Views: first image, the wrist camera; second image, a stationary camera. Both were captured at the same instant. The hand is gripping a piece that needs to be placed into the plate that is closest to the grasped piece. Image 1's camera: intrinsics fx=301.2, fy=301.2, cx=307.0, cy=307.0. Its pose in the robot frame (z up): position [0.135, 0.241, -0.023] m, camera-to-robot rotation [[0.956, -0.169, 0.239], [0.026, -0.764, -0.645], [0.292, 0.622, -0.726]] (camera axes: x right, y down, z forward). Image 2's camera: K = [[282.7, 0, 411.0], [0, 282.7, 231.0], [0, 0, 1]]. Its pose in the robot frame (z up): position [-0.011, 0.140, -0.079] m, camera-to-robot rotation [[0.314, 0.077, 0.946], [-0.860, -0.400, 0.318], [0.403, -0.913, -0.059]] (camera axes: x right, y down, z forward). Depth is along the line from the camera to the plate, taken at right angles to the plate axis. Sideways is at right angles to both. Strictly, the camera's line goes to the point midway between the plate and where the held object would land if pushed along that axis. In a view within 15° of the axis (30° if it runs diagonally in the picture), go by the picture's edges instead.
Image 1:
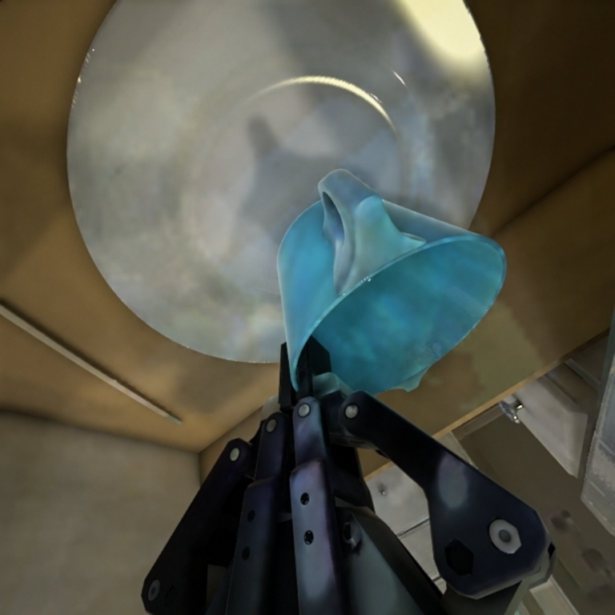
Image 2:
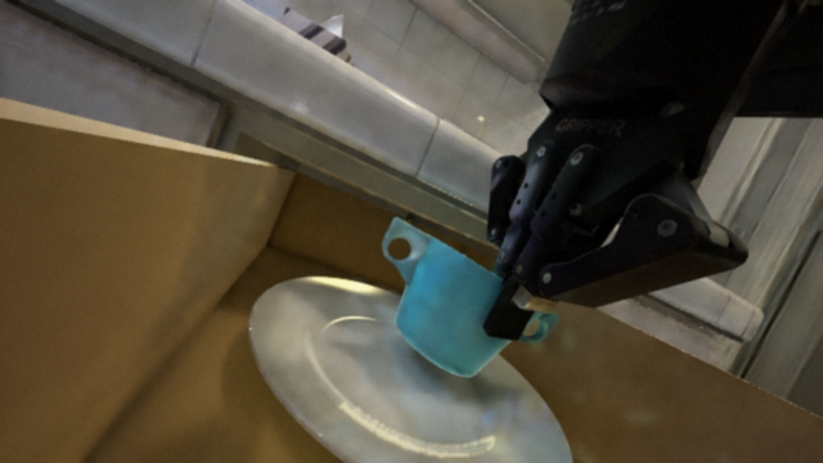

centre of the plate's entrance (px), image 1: (318, 235)
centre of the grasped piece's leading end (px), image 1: (333, 249)
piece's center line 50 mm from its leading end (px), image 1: (382, 311)
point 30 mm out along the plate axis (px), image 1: (338, 263)
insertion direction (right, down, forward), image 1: [-0.29, -0.62, 0.73]
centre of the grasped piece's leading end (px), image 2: (433, 345)
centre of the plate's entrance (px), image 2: (419, 350)
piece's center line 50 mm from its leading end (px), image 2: (469, 285)
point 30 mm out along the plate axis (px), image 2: (436, 312)
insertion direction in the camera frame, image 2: [-0.40, 0.91, 0.06]
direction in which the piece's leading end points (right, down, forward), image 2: [-0.52, 0.85, 0.00]
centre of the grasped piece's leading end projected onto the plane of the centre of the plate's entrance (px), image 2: (430, 352)
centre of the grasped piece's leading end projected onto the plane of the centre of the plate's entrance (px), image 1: (330, 244)
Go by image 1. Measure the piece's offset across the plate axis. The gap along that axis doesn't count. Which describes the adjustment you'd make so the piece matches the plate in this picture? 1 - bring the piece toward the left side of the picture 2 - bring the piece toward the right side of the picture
1
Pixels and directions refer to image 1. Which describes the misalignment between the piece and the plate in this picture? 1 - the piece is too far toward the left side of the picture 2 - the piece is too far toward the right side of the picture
2
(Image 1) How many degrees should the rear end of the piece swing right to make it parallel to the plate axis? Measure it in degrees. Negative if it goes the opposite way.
-1
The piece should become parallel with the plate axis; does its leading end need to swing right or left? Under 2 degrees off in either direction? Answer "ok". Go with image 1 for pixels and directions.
ok
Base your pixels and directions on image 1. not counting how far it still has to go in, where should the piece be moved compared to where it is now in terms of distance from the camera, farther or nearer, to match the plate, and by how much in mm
nearer, 9.6 mm
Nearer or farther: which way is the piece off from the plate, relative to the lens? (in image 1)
Farther
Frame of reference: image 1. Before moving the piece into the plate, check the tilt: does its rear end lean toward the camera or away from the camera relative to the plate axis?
away
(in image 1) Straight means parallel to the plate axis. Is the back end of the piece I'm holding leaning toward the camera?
No.
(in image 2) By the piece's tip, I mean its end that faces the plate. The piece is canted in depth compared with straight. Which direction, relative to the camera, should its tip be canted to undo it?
Away from the camera
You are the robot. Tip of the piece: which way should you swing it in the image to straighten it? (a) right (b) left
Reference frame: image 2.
a
